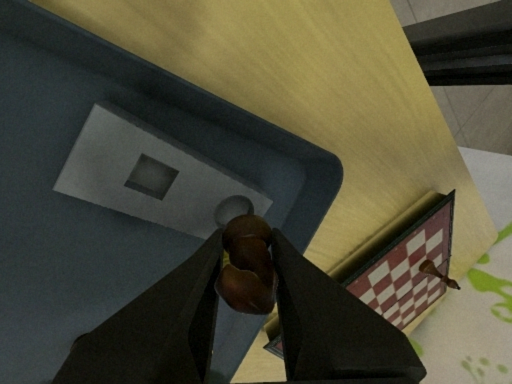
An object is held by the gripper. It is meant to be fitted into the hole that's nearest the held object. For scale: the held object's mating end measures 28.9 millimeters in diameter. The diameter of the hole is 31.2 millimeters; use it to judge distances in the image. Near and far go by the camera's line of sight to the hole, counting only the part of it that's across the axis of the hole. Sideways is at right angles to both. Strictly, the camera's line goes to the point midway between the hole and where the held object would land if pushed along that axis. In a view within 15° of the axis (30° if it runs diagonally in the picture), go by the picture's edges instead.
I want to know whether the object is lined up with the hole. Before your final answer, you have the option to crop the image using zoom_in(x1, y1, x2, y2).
zoom_in(170, 130, 370, 330)
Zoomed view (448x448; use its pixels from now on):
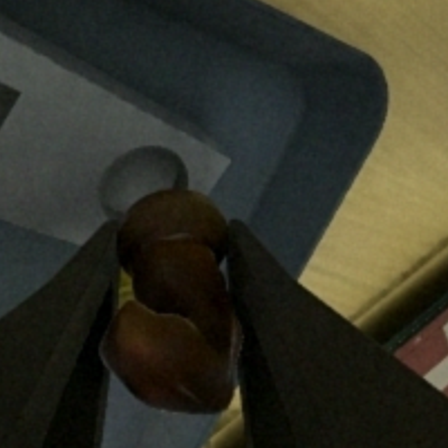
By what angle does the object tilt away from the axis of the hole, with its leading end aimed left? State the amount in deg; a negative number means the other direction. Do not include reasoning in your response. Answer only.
-13
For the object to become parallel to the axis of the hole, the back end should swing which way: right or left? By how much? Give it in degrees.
right, 13°
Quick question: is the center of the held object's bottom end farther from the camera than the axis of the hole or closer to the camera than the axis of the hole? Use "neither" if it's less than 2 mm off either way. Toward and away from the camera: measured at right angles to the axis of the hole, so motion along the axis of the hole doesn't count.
closer
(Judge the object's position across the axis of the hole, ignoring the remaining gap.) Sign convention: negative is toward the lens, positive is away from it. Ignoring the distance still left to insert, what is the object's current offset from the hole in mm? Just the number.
-8.1
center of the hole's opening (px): x=144, y=188
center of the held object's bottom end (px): x=171, y=230
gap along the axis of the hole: 33.9 mm
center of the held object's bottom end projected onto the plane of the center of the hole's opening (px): x=136, y=169
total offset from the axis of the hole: 8.1 mm
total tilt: 13°
